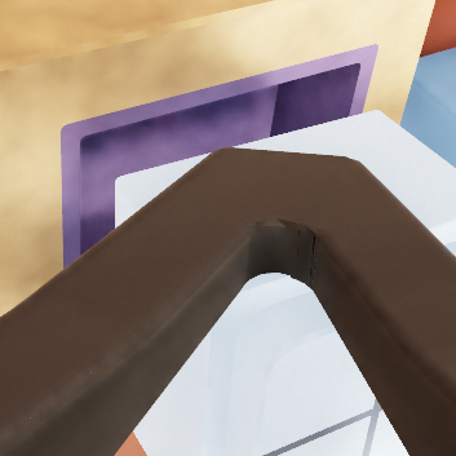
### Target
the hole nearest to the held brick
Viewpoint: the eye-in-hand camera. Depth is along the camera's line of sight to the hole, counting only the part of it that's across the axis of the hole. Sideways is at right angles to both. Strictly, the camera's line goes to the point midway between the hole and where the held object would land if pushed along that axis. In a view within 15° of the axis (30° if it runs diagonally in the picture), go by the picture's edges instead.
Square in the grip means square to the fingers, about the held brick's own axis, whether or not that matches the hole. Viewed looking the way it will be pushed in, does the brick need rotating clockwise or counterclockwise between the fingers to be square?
counterclockwise
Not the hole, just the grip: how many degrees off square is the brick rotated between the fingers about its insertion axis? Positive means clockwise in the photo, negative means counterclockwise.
2°
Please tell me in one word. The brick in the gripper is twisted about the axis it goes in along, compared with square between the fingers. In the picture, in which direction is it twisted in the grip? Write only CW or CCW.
CW
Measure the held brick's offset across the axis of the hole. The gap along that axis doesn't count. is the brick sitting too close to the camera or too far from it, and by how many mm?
too close to the camera, 2 mm
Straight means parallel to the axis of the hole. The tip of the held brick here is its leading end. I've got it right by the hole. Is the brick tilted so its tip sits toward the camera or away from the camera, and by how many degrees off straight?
Tip away from the camera, 6°
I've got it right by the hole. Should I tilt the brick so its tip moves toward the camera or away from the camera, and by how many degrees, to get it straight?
Tip toward the camera, 6°
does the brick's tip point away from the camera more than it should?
yes
